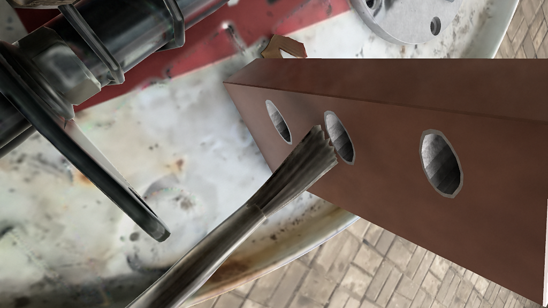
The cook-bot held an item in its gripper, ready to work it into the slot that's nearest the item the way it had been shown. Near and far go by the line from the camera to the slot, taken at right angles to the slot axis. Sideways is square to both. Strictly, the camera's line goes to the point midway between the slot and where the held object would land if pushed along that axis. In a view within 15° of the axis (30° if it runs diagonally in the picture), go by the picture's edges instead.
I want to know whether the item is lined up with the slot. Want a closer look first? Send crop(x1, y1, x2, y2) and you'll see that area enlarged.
crop(190, 20, 420, 250)
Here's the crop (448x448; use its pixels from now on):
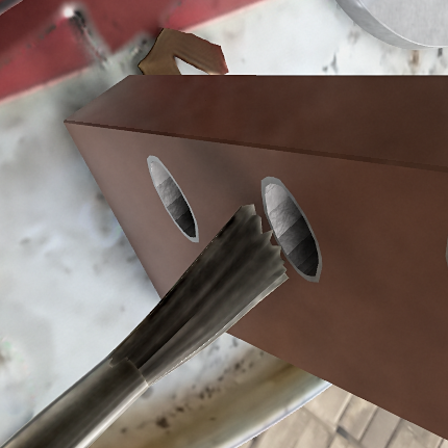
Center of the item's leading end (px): (269, 239)
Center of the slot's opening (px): (292, 232)
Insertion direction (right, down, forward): [0.71, -0.61, 0.35]
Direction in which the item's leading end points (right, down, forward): [0.72, -0.60, 0.34]
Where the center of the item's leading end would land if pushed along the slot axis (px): (276, 232)

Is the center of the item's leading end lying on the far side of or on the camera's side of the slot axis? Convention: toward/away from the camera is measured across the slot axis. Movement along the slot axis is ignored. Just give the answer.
Far side

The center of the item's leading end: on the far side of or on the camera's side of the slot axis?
Far side

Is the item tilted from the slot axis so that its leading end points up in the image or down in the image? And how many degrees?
Down, 1°
